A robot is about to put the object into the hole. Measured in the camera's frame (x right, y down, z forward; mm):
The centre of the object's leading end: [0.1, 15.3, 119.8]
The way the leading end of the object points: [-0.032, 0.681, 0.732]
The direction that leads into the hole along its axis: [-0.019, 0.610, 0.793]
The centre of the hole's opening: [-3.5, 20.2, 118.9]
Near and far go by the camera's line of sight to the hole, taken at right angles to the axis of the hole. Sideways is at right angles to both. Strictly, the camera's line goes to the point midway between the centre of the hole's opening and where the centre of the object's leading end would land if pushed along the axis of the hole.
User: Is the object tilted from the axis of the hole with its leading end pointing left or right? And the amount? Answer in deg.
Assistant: Left, 1°
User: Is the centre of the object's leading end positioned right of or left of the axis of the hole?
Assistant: Right
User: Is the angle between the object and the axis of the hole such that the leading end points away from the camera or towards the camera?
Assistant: Towards
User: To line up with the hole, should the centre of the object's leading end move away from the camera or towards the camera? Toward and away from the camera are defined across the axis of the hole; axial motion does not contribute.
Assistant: Towards
